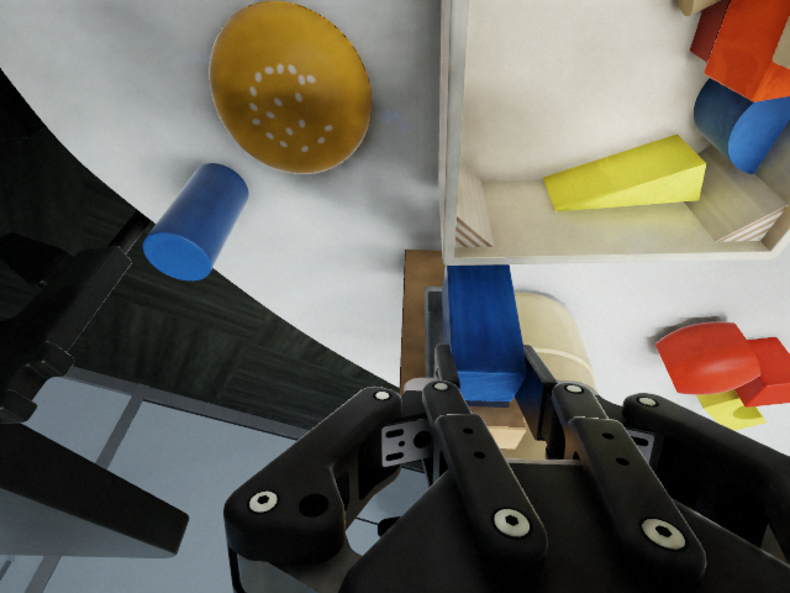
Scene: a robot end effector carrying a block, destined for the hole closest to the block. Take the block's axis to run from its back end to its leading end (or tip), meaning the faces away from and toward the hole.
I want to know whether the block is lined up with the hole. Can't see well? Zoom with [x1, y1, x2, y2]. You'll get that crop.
[340, 230, 600, 490]
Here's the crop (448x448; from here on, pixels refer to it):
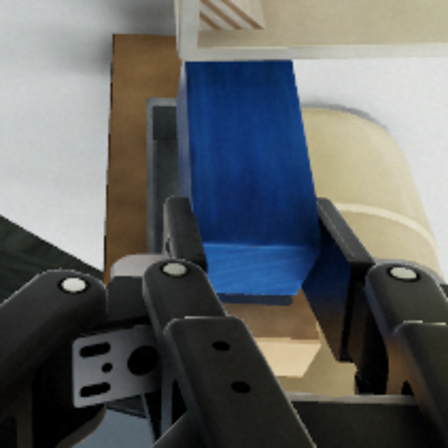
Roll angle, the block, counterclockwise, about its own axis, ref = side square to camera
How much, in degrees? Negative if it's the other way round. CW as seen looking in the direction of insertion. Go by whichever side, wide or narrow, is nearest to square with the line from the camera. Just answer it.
19
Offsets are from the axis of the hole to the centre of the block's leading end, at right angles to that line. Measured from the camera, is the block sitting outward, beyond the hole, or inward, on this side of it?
Inward
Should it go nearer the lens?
No
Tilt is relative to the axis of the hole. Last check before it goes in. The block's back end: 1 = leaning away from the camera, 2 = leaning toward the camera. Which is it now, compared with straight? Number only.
2
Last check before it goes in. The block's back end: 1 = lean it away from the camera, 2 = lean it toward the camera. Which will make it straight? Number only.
1
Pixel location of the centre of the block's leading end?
(230, 191)
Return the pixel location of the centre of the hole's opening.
(210, 188)
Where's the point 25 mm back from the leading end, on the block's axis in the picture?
(245, 142)
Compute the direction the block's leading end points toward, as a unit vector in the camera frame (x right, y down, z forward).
[0.02, 0.58, 0.81]
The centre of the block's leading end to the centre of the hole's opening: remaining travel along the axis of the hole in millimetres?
4.2 mm
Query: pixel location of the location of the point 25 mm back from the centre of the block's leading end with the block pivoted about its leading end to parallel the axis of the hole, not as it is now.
(246, 133)
